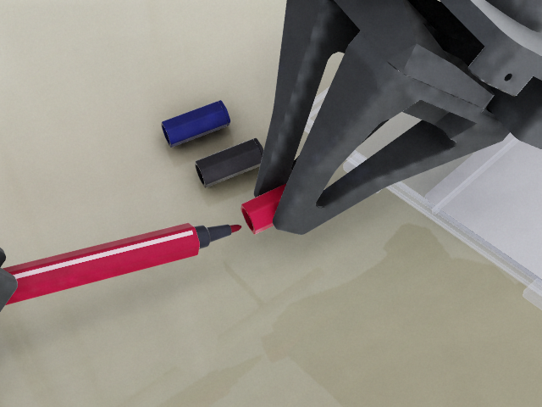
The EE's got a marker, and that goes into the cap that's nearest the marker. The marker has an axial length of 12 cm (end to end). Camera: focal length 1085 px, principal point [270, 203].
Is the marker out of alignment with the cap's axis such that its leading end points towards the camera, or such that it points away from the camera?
away

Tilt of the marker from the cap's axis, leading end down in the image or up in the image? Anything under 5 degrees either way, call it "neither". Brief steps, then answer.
Leading end at [241, 226]
50 mm back along its center line: [98, 262]
If it were straight, that would be at [103, 291]
The difference has a component of 27.1 px up in the image
At about 3.16 px/mm, that's 27.1 / 3.16 = 8.6 mm
Its rear end leans asin(8.6 / 50) = 10° that way, so its leading end points down in the image
Final answer: down

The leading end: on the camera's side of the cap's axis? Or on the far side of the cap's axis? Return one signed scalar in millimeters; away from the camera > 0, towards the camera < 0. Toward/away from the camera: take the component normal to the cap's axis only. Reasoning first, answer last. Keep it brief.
Leading end at [241, 226], cap at [247, 219]
Gap along the axis ≈ 3.0 mm
Pushed straight in, it lands at [249, 222]
Its miss has a component of 0.5 px towards the camera
Scale that way ≈ 0.57 px/mm
Offset = 0.5 / 0.57 = 0.9 mm
Final answer: -0.9
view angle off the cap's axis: 79 degrees
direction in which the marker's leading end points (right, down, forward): [0.88, -0.22, 0.41]
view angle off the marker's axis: 67 degrees
